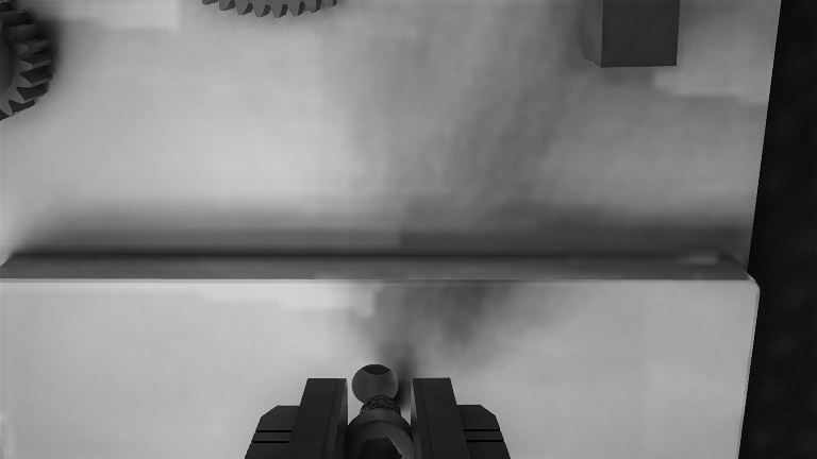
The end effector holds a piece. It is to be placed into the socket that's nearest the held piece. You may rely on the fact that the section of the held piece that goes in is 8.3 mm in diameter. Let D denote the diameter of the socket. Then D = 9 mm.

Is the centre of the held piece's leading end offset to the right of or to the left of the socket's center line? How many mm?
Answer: 1.4 mm right
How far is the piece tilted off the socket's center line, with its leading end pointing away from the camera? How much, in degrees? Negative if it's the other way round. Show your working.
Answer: If it were straight, the piece would be seen about 29° from end-on
It's seen about 14° from end-on
Its back end leans 29 - 14 = 15° nearer to the camera, so its leading end points further from the camera
Answer: 15
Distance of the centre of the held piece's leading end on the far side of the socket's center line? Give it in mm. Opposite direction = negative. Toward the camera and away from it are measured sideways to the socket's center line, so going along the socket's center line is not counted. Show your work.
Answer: Leading end at (380, 415), socket at (375, 385)
Gap along the axis ≈ 1.9 mm
Pushed straight in, it lands at (380, 410)
Its miss has a component of 24.7 px further from the camera
Scale that way ≈ 4.49 px/mm
Offset = 24.7 / 4.49 = 5.5 mm
Answer: 5.5
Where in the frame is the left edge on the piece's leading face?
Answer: (359, 414)
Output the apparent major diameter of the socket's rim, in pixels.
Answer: 45
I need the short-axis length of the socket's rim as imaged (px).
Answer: 41
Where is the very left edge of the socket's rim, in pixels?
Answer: (352, 384)
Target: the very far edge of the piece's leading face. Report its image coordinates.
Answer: (379, 436)
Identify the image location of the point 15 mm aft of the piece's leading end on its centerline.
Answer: (379, 436)
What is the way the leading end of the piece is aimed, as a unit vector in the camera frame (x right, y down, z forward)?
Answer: [-0.02, -0.04, 1.00]
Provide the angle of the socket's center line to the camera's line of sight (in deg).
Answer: 27
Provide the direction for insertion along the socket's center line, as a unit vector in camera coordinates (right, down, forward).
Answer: [0.00, -0.30, 0.95]
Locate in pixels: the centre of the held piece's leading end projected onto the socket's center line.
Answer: (374, 390)
